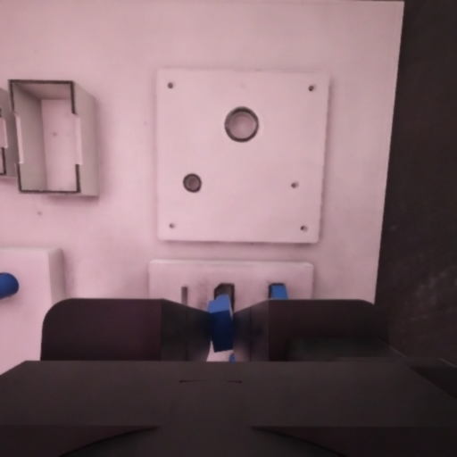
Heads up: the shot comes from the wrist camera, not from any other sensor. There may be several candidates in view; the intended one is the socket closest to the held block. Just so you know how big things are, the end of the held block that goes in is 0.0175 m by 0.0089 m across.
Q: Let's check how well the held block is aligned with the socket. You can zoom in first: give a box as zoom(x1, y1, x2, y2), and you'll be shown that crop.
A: zoom(180, 240, 290, 350)
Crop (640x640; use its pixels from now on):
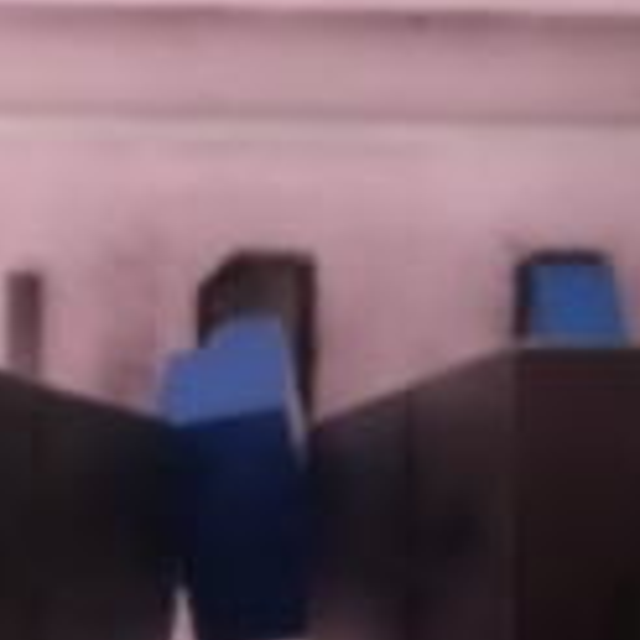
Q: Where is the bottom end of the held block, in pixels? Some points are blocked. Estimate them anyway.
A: [249, 396]
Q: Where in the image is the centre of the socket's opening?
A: [256, 339]
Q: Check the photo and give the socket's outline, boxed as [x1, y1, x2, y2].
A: [217, 268, 296, 410]
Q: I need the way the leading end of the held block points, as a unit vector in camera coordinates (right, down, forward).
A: [0.00, -0.10, 1.00]
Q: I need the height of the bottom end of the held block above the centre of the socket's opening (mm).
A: 22.1
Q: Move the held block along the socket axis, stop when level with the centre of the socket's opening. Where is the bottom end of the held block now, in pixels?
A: [254, 310]
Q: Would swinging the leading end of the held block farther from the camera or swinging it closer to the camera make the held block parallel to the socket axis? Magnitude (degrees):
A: 1° closer
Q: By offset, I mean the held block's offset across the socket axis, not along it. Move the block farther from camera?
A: Yes
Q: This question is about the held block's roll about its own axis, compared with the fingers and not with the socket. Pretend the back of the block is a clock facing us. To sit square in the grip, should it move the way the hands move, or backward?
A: It should move the way the hands move, 11°.
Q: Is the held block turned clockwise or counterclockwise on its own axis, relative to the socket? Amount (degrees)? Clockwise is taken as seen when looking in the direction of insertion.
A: 11° counterclockwise
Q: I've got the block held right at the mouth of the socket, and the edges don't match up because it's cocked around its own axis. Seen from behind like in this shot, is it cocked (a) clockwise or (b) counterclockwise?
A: b
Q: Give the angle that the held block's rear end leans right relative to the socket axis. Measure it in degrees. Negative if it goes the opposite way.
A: 0
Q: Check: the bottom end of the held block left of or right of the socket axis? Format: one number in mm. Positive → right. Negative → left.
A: -0.5
